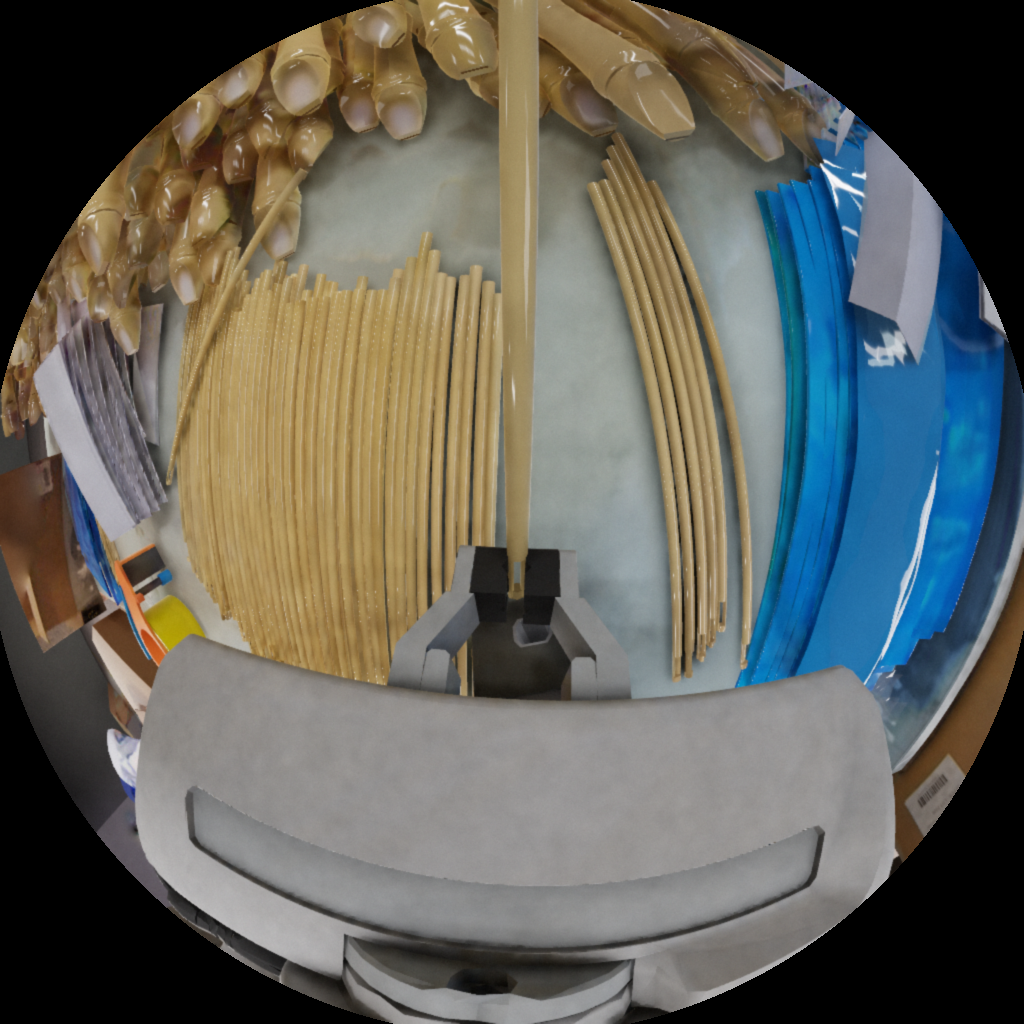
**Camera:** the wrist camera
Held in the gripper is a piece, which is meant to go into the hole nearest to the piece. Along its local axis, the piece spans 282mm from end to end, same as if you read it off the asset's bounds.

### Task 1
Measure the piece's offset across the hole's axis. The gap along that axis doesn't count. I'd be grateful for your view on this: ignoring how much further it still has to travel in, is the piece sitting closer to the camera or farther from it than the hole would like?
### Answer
farther
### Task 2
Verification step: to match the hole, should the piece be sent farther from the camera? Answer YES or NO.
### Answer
NO
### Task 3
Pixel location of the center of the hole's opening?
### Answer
(532, 630)
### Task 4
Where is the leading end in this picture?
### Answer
(516, 594)
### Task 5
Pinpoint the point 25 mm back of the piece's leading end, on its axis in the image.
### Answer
(517, 547)
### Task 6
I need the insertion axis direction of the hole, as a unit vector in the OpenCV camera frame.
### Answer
[0.23, 0.68, 0.69]
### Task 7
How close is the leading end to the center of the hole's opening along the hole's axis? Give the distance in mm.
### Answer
15.4 mm
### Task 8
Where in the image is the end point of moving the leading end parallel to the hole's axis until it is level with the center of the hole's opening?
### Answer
(526, 616)
